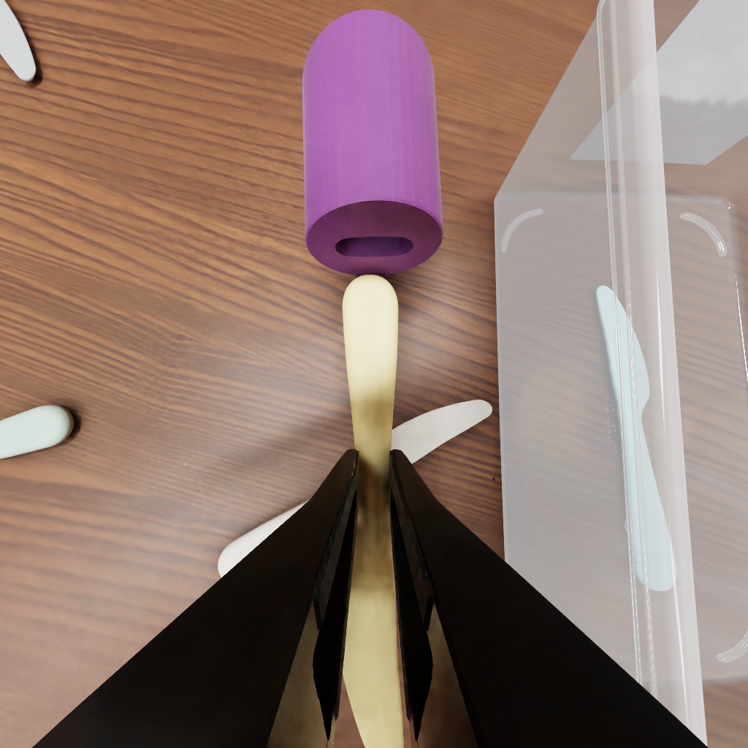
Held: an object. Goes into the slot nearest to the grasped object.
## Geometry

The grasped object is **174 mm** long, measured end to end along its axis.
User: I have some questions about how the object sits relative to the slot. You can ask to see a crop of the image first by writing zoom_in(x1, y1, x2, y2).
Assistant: zoom_in(190, 150, 530, 490)
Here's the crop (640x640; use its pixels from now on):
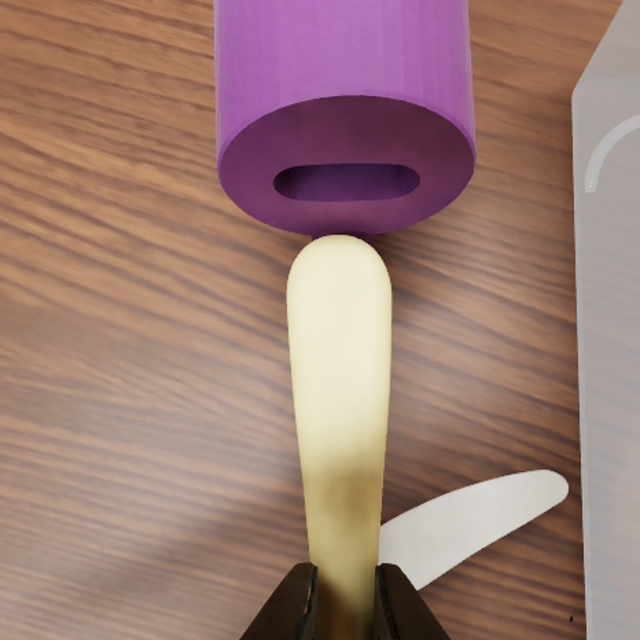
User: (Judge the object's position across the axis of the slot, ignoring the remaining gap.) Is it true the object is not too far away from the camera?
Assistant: No
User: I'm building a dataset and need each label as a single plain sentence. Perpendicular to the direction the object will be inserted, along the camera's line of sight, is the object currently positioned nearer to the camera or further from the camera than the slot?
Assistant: It is positioned further from the camera.
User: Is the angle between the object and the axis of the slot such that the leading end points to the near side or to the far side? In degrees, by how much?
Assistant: 3° to the far side
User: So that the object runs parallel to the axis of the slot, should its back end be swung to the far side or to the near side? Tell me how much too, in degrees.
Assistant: 3° to the far side
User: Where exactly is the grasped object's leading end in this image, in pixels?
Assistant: (337, 236)
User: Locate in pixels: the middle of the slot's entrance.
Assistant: (346, 183)
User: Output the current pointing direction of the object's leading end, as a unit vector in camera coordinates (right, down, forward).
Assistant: [-0.03, -0.99, 0.12]
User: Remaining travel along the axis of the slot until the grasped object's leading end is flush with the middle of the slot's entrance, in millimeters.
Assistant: 2.2 mm
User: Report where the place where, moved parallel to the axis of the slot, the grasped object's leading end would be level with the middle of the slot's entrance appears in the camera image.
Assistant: (337, 227)
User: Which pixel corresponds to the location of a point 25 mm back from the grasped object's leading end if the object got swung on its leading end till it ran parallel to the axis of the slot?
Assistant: (341, 350)
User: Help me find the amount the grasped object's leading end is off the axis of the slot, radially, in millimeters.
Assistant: 17.4
